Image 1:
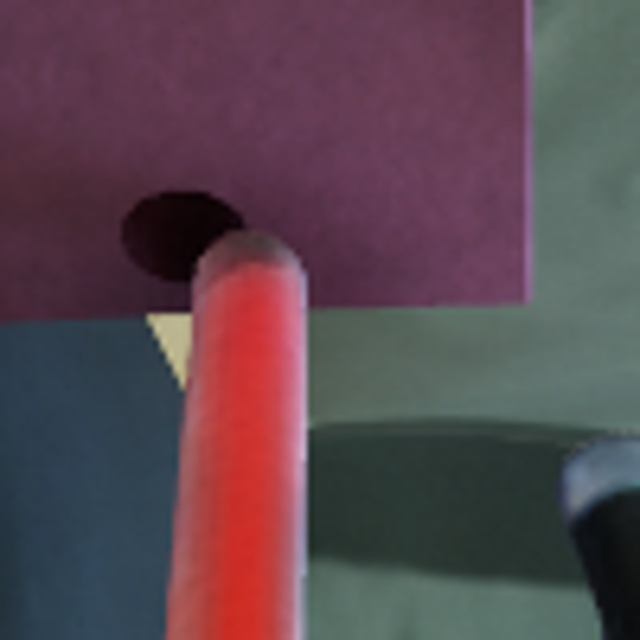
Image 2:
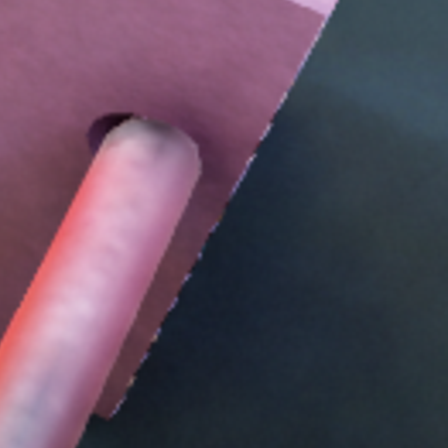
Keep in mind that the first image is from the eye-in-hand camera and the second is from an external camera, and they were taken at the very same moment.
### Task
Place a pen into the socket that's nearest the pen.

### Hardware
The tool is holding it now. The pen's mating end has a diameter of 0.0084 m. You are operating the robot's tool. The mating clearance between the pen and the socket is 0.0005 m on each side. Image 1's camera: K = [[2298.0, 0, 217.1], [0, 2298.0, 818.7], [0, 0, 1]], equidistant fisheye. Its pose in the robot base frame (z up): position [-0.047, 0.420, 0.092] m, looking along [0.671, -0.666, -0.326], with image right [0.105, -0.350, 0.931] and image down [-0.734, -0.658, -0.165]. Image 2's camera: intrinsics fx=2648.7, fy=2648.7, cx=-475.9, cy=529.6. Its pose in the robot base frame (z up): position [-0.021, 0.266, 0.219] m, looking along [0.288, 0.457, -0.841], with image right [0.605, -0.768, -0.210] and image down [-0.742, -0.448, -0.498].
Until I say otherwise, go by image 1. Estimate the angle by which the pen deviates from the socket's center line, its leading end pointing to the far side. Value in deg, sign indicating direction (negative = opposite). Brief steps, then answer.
If it were straight, the pen would be seen about 43° from end-on
It's seen about 43° from end-on
Its back end leans 43 - 43 = 0°
Final answer: 0

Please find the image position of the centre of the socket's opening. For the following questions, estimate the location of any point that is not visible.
[184, 237]

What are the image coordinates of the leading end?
[250, 258]

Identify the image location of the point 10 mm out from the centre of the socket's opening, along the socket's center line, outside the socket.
[176, 332]

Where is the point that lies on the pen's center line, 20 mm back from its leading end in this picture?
[241, 463]

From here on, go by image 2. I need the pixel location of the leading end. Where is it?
[160, 140]

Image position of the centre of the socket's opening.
[141, 152]

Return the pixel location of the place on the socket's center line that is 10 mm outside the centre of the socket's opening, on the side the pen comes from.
[93, 247]

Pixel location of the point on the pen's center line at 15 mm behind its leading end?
[89, 288]

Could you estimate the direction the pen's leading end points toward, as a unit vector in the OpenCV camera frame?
[0.45, -0.81, 0.37]

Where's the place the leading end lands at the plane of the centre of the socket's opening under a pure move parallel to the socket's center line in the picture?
[167, 125]

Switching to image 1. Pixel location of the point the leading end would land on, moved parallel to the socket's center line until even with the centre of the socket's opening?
[251, 244]

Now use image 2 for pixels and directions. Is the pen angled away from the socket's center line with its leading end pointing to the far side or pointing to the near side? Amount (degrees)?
0°

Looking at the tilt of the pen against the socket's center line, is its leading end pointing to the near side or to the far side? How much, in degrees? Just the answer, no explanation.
0°
